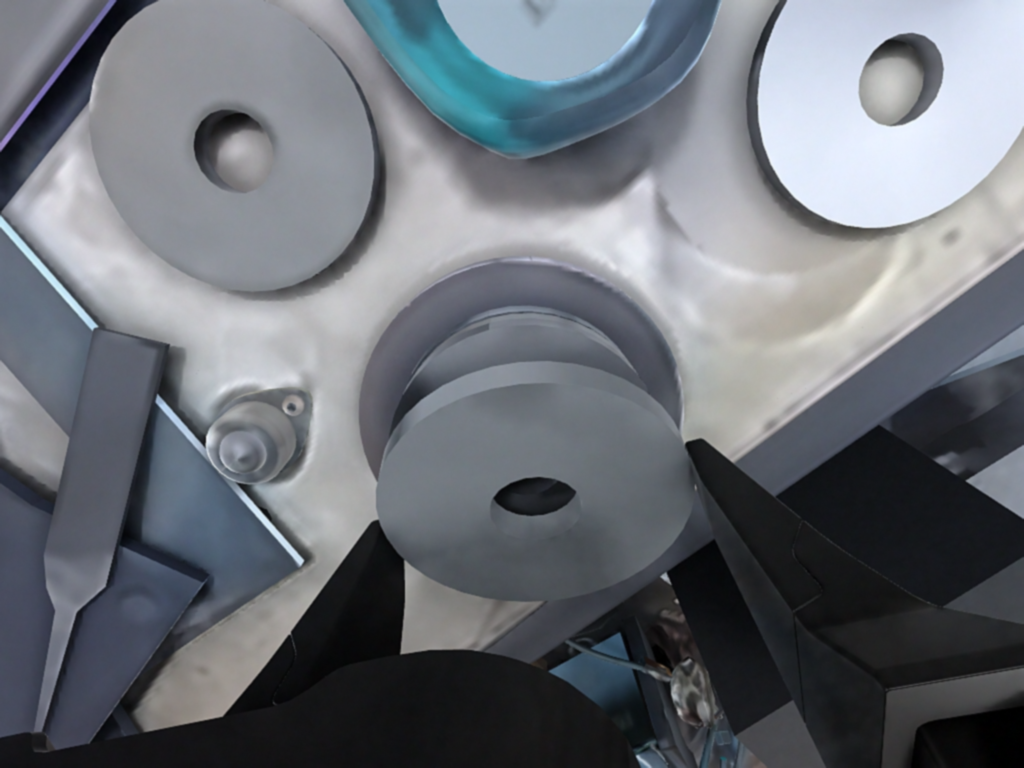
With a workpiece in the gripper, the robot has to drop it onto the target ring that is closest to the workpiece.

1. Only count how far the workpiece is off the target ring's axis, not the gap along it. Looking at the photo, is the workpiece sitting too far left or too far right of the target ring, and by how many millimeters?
Too far right, 1 mm

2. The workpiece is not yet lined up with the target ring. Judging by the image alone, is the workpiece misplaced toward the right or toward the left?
Toward the right

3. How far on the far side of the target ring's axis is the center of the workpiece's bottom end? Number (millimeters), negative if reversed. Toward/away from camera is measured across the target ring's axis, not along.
0

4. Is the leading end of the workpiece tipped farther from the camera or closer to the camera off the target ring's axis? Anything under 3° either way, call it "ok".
closer

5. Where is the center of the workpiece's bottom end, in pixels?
(533, 486)

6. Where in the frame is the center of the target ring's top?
(526, 459)

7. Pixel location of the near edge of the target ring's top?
(513, 324)

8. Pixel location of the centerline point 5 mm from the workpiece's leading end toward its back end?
(535, 501)

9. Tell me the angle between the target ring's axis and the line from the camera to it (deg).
27

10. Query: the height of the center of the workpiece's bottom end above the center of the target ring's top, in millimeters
15

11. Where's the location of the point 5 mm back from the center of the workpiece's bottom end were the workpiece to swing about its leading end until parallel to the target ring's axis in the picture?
(535, 496)

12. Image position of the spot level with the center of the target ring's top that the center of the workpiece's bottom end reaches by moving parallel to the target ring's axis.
(531, 458)
